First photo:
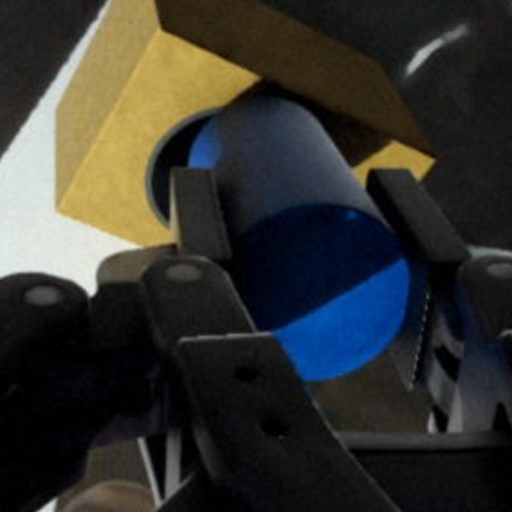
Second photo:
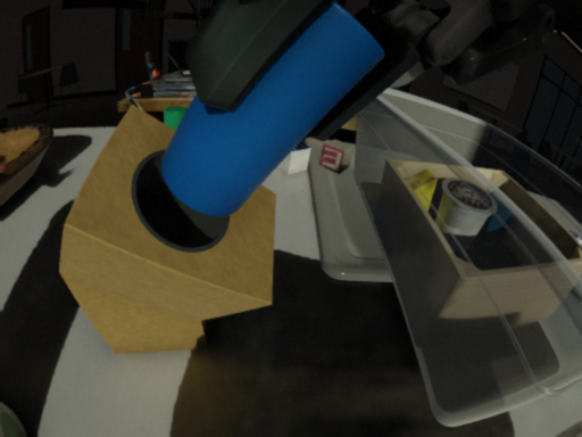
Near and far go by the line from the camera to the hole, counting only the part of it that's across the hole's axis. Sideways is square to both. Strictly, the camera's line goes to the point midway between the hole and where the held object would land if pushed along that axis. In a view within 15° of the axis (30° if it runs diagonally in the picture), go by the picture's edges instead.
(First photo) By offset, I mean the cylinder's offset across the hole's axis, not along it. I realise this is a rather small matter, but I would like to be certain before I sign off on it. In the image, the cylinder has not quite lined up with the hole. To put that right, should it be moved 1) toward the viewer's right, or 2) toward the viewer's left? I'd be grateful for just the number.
2

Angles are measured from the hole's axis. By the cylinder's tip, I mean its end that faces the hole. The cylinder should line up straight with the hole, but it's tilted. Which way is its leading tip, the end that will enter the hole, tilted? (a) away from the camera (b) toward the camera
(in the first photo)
a

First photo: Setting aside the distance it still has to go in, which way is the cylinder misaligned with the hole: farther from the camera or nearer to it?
Nearer
